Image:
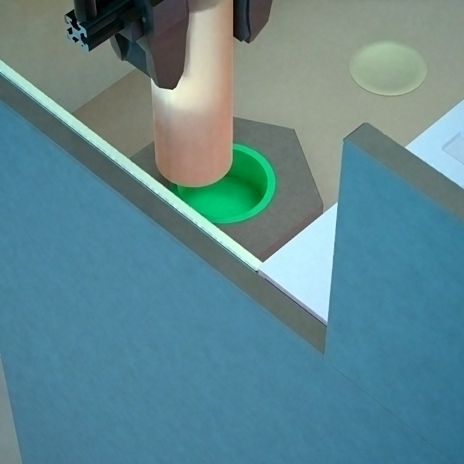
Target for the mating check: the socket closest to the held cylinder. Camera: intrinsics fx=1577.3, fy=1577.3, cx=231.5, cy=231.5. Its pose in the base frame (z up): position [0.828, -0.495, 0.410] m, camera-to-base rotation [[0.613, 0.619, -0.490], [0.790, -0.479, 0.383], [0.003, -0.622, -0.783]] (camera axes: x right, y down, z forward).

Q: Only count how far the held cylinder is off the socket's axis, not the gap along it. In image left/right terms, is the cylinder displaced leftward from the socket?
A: Yes

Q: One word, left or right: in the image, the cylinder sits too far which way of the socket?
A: left

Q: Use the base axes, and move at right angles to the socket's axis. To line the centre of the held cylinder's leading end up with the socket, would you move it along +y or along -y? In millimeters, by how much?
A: +y, 8 mm

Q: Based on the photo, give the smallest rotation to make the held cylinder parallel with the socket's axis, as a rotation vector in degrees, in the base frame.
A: [0, 0, 0]

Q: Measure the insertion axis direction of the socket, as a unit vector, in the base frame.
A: [0.00, 0.00, -1.00]

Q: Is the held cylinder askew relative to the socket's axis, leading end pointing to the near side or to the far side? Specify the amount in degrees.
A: 0 degrees

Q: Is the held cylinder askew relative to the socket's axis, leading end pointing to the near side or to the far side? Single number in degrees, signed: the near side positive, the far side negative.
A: 0

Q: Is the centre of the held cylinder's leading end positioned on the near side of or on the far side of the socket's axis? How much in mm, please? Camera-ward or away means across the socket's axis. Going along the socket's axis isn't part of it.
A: Far side, 1 mm

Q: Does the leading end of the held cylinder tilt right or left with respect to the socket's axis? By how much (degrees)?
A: 0 degrees

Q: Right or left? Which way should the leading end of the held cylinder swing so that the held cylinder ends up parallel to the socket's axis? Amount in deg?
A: 0 degrees

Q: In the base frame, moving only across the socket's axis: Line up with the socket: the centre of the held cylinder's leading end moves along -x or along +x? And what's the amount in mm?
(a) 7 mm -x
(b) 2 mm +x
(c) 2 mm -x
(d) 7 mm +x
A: d

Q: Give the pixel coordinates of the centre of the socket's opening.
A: [222, 182]

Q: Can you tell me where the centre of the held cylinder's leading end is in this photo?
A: [194, 157]

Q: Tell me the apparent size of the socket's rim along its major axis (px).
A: 91 px

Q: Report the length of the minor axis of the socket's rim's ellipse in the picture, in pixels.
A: 69 px

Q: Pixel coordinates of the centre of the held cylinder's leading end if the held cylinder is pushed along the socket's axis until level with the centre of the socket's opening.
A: [194, 180]

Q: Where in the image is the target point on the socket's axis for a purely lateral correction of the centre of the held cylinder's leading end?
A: [222, 159]

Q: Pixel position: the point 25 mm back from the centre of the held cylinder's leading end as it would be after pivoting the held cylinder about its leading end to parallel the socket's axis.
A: [192, 112]
